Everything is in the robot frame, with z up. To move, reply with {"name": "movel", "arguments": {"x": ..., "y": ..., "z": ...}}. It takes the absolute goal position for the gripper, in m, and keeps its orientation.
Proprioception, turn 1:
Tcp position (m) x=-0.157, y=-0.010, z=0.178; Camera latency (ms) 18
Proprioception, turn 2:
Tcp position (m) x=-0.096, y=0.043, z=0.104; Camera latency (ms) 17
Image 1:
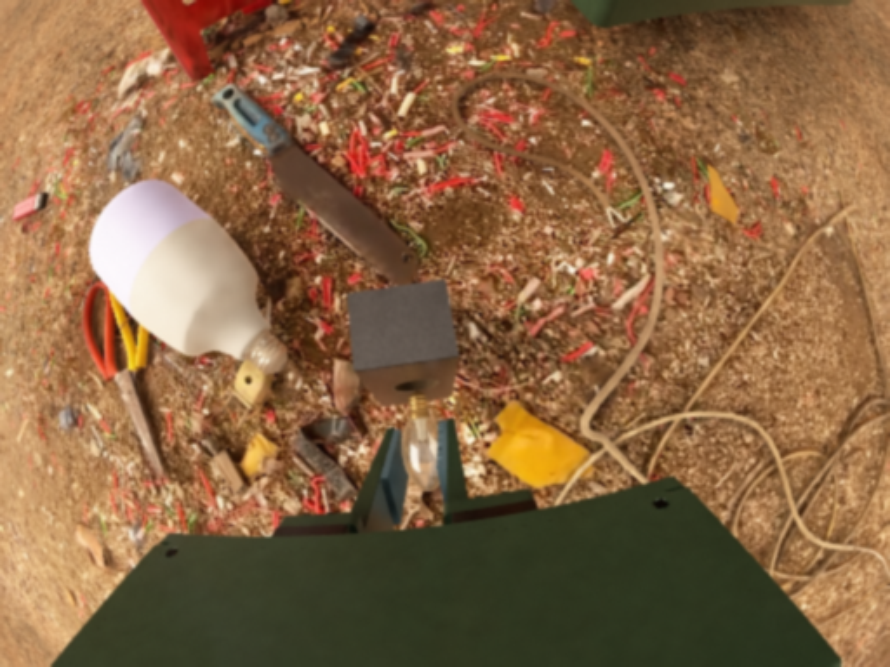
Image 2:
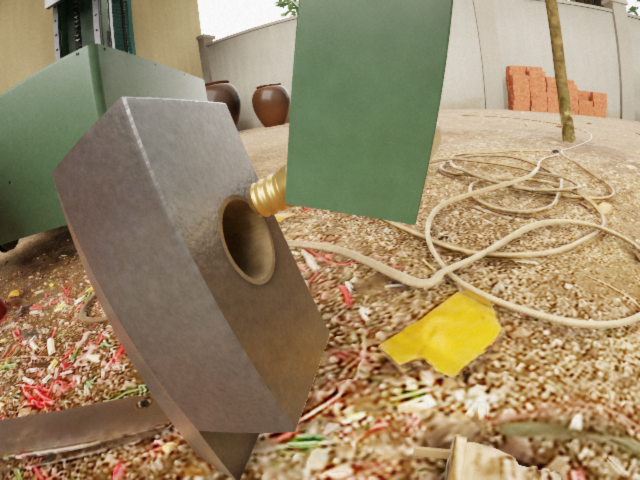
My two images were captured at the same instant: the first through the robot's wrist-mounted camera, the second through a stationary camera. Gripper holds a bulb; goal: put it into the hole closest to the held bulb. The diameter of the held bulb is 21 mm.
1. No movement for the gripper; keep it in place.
{"name": "movel", "arguments": {"x": -0.096, "y": 0.043, "z": 0.104}}

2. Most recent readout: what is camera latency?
17 ms

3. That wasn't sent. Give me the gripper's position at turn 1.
x=-0.157, y=-0.010, z=0.178
